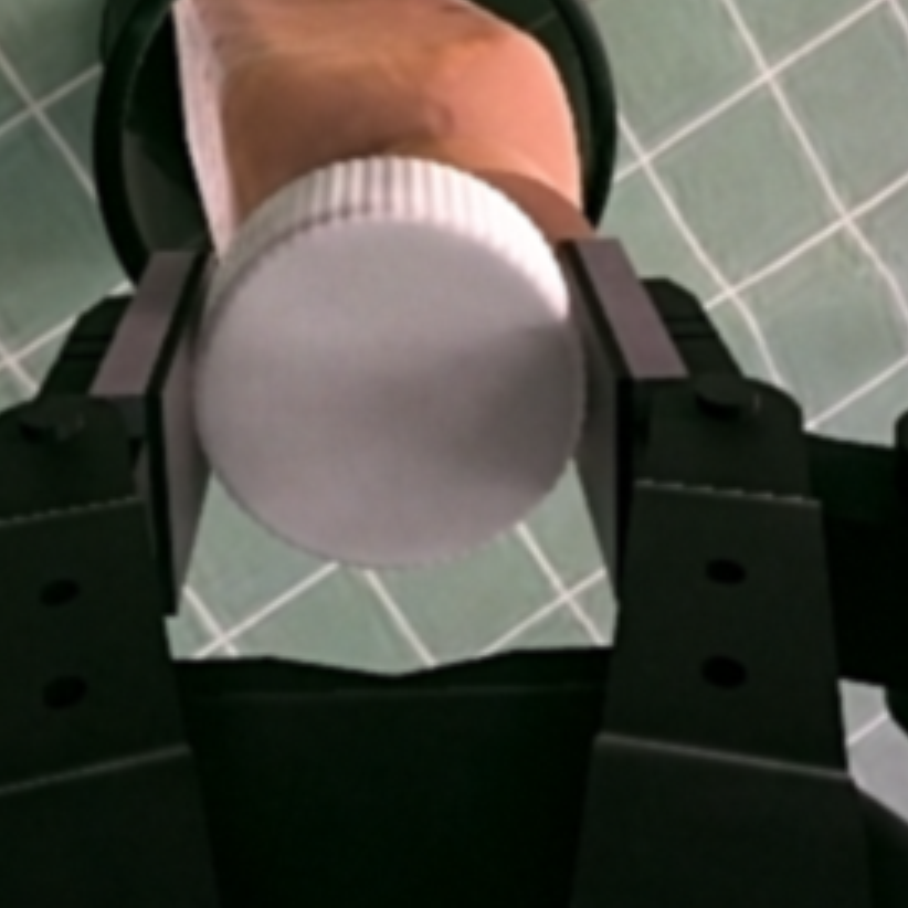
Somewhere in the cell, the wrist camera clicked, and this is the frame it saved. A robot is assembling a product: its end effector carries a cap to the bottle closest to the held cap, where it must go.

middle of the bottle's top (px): (473, 310)
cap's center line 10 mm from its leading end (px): (388, 371)
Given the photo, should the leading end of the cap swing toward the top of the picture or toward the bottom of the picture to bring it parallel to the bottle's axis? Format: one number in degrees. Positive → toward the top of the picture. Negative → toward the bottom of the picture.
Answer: -2
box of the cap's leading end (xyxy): [205, 154, 569, 493]
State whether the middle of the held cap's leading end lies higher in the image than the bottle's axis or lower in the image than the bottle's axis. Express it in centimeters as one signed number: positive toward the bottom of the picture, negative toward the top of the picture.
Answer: -0.13
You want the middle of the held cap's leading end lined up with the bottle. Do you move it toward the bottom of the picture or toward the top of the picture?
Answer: down
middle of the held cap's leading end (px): (387, 328)
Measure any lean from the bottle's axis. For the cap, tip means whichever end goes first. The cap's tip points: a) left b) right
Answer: b
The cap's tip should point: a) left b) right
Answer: a
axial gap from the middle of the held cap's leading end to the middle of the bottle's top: 0.60 cm
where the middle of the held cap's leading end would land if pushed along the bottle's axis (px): (376, 308)
